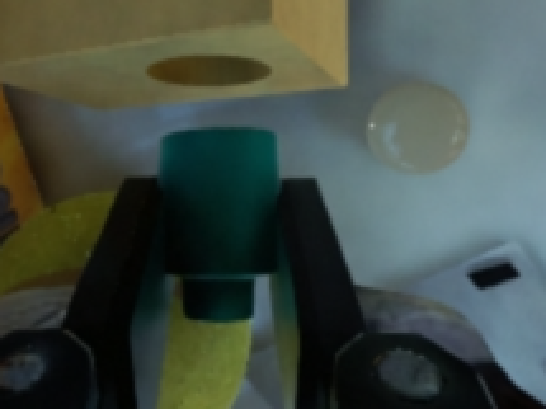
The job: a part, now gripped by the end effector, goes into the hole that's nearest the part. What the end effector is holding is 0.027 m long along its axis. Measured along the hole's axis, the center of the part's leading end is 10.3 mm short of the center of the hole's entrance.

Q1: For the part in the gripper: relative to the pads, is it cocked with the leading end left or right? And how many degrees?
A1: 0.2 degrees left
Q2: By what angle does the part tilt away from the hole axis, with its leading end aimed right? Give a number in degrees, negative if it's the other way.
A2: -1.2
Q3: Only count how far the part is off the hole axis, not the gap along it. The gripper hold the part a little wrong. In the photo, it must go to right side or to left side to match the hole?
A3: Left side
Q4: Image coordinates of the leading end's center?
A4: (217, 134)
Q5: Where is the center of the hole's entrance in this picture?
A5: (207, 72)
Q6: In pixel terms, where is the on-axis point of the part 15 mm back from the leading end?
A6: (218, 233)
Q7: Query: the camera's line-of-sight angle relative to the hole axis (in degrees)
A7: 74.9
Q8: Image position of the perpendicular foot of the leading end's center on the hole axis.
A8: (206, 136)
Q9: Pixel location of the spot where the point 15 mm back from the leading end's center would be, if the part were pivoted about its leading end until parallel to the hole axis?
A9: (215, 233)
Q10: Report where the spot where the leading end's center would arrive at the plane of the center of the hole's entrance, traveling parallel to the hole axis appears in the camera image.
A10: (219, 69)
